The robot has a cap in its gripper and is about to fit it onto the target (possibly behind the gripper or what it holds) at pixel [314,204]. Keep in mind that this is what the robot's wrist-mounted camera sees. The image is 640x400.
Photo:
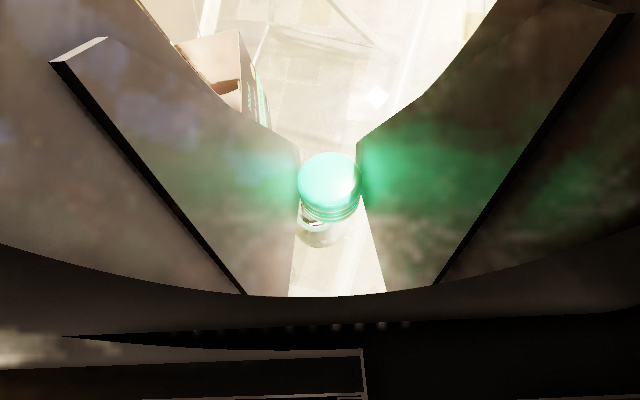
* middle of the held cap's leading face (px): (330, 196)
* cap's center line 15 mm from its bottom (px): (329, 178)
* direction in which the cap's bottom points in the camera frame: [0.06, 0.44, 0.90]
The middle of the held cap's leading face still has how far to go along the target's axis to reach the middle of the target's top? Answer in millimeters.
Unclear when looking along the axis: probably 7 to 21 mm. A side view would settle it.
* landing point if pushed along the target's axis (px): (330, 202)
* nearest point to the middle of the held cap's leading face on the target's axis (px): (311, 198)
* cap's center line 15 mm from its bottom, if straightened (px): (329, 189)
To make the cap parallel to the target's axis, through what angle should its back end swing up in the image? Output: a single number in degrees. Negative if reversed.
-16.4
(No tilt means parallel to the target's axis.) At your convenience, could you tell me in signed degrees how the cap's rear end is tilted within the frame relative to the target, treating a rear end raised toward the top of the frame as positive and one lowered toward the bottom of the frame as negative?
+16.4°
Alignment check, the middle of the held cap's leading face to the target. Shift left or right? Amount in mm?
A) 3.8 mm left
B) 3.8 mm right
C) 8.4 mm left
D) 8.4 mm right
C
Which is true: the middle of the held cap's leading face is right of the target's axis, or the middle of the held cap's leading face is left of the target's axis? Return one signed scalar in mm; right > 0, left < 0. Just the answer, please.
8.4
